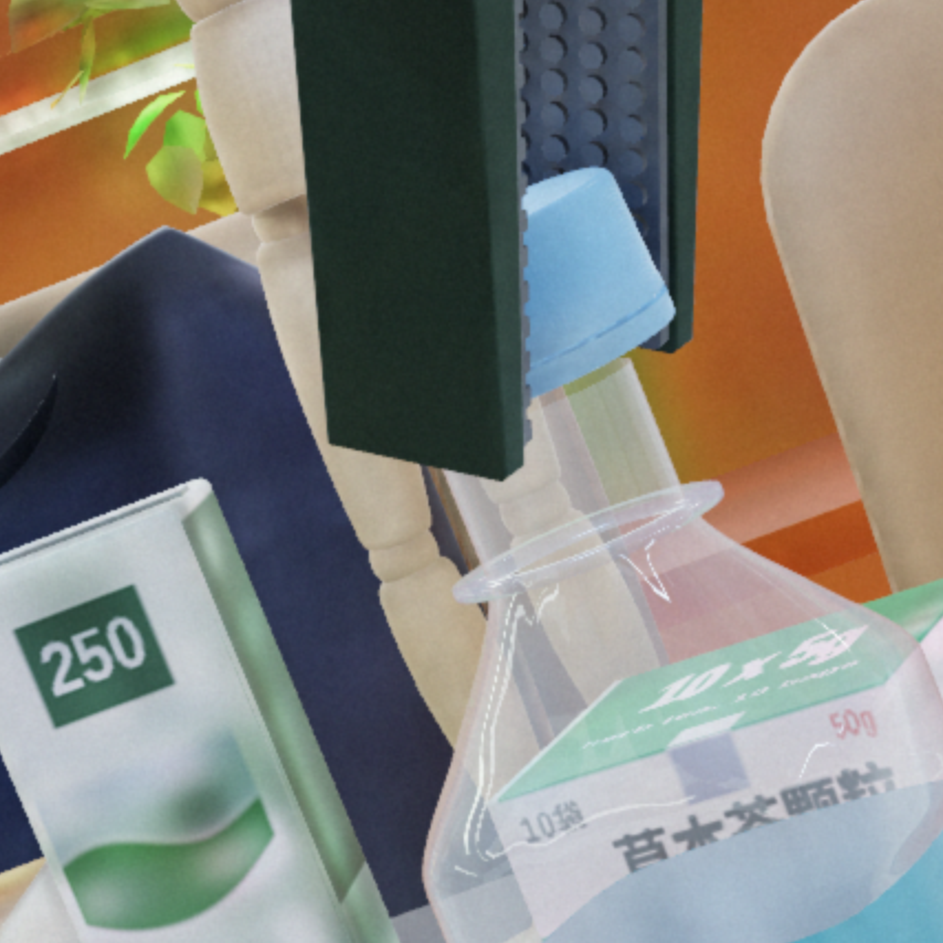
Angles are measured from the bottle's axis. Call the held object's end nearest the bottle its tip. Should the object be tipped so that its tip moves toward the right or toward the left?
Its tip should move toward the left.

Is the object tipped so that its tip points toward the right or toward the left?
Its tip points toward the right.

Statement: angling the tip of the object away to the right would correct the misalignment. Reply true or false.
false

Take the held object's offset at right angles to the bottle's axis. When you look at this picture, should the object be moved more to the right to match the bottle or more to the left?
left

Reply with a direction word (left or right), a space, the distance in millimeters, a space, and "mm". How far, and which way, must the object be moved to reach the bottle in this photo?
left 3.7 mm

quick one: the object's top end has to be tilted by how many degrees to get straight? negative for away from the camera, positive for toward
-2.6°
